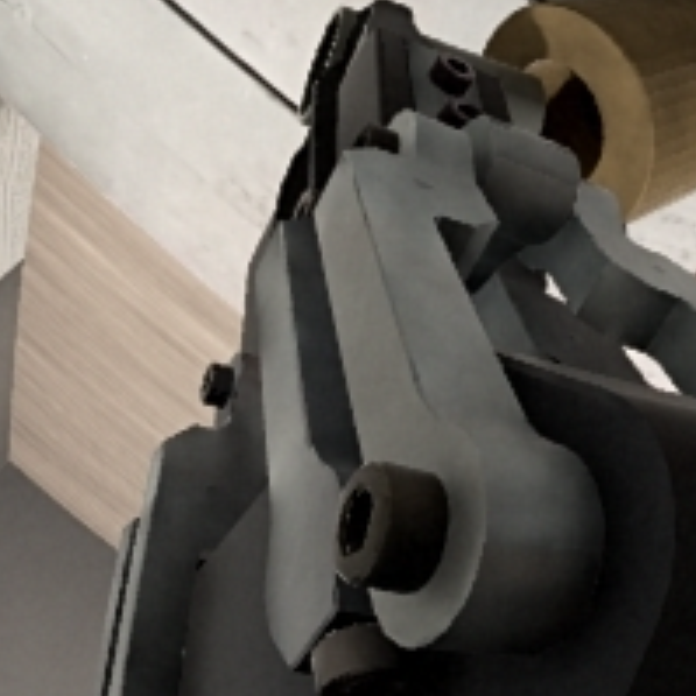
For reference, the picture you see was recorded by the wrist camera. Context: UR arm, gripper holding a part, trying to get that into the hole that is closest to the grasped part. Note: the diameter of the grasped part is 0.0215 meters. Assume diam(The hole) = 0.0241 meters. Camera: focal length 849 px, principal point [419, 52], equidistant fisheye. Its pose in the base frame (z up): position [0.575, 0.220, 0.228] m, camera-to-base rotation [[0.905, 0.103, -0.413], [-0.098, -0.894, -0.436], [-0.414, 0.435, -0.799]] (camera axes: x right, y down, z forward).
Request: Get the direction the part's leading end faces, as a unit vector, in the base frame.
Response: [0.77, -0.48, -0.42]
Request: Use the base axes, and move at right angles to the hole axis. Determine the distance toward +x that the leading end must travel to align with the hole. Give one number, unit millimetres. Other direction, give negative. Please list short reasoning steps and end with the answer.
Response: Move toward the bottom of the picture ≈ 0.7 mm, along [0.40, -0.82, 0.40]
Move further from the camera ≈ -2.6 mm, along [-0.80, -0.53, -0.28]
x: 0.7 × 0.4 + -2.6 × -0.8 = 2.4 mm
Final answer: 2.4
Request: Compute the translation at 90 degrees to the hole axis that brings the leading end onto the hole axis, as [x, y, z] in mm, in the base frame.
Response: [2.3, 0.8, 1.0]
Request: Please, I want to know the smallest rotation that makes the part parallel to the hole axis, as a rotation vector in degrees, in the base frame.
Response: [21, 30, 4]
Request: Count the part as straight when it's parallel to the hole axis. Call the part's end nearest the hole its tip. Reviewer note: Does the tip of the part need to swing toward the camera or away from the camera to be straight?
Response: The tip needs to swing 17° away from the camera.
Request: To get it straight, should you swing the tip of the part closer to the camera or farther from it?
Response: farther
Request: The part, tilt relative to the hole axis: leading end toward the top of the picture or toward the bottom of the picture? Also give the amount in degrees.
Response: Down, 33°
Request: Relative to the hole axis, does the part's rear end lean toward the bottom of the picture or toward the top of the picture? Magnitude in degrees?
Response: Up, 33°
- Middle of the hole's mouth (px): [553, 125]
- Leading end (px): [517, 132]
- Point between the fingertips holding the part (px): [360, 55]
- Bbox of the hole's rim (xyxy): [508, 60, 603, 188]
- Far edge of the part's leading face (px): [492, 147]
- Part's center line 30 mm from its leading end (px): [362, 79]
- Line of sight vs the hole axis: 45°
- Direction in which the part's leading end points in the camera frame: [0.92, 0.33, 0.23]
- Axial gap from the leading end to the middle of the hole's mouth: 6.8 mm
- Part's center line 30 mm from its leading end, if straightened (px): [383, 171]
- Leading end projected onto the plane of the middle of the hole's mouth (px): [543, 124]
